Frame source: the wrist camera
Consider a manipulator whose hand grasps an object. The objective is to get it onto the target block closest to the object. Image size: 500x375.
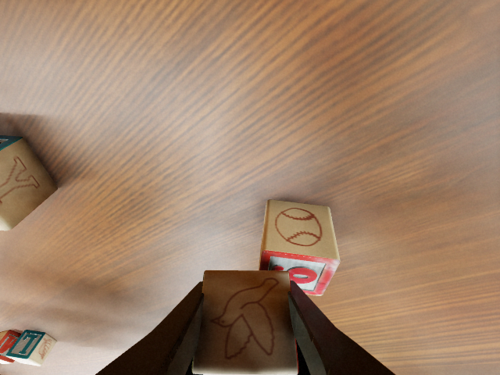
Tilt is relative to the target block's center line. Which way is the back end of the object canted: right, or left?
It's canted right.
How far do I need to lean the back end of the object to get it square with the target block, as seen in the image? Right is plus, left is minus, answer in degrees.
-5.9°
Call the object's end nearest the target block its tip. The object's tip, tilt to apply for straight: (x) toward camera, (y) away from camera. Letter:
y
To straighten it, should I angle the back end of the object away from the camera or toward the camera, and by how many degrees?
Toward the camera, 12.5 degrees
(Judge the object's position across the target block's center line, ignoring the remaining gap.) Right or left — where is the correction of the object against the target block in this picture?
Right
